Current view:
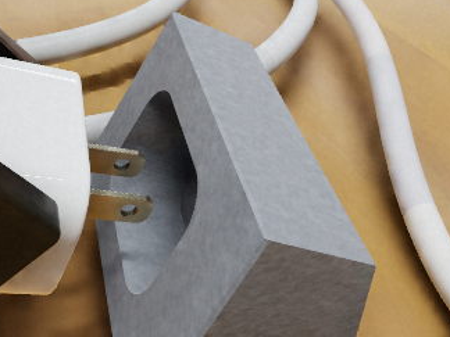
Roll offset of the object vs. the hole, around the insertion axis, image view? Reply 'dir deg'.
cw 6
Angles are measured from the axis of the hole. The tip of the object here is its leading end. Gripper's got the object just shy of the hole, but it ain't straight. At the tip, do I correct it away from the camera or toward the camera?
Away
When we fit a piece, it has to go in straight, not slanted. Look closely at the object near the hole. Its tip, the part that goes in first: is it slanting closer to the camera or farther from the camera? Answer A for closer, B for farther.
A
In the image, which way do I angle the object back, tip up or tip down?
Tip down
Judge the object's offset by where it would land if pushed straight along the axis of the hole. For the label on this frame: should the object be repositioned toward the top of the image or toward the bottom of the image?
Top
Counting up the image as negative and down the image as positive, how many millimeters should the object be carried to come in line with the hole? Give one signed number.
-0.7 mm
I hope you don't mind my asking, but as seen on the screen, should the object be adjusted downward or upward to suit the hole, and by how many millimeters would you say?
Upward, 0.7 mm
